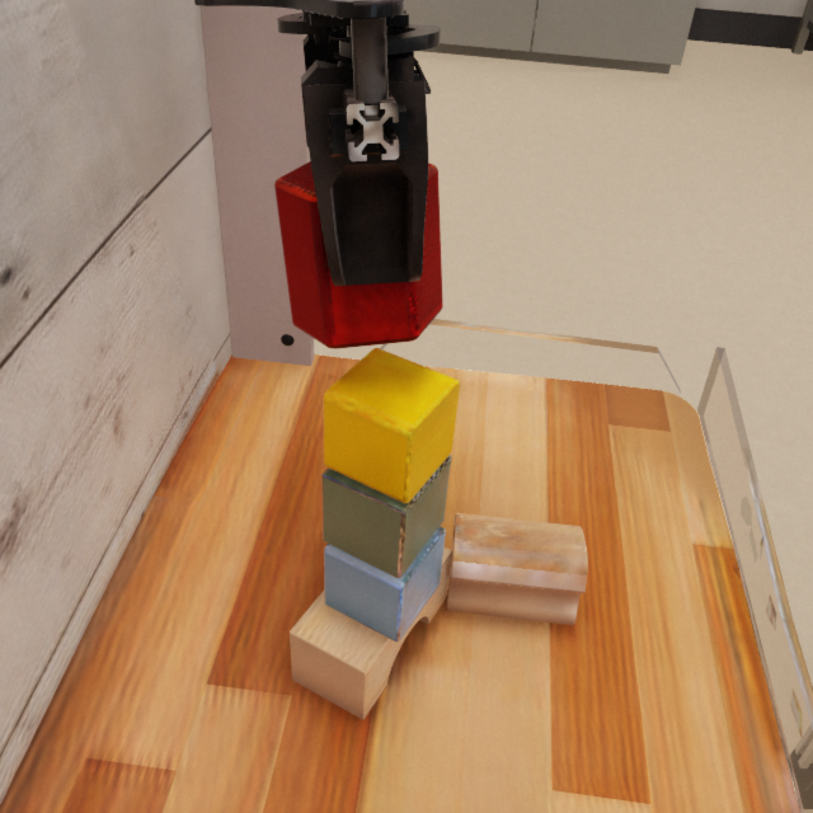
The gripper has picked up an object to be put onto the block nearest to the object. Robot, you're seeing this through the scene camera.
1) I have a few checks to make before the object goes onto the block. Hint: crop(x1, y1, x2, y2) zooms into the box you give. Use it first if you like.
crop(280, 180, 610, 510)
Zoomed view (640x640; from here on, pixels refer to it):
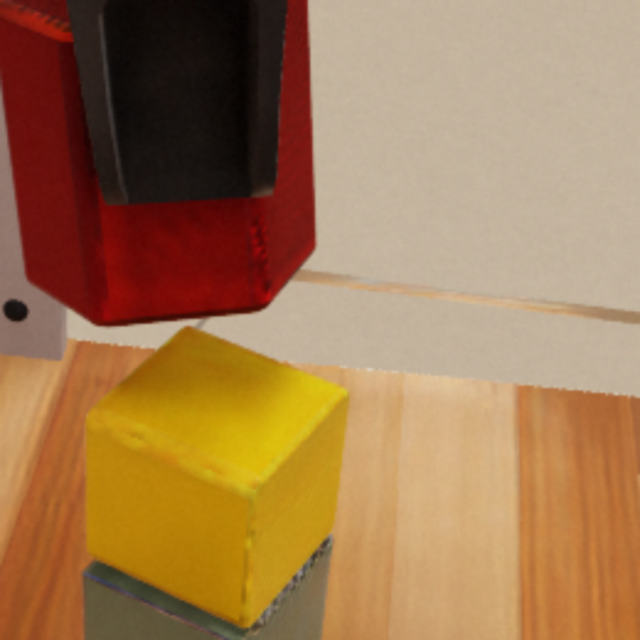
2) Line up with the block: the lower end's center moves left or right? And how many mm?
8 mm right
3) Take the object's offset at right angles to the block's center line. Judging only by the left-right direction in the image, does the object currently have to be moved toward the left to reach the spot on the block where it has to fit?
No
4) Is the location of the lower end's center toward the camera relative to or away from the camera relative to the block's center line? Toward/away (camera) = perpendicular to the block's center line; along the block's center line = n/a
Away
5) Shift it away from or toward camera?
Toward
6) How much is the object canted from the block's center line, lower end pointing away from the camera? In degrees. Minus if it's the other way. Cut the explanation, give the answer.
-9
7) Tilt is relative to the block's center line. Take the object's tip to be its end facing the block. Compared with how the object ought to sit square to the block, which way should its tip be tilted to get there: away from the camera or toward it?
Away from the camera
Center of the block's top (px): (220,396)
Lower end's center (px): (172,268)
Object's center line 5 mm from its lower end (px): (169,236)
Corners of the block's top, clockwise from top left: (82,409), (186,318), (353,384), (258,485)
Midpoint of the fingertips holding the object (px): (171,143)
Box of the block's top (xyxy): [82, 318, 353, 485]
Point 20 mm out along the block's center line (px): (226,282)
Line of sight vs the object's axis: 66°
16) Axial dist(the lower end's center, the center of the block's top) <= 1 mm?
No
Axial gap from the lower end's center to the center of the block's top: 16 mm
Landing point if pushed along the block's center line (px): (169,361)
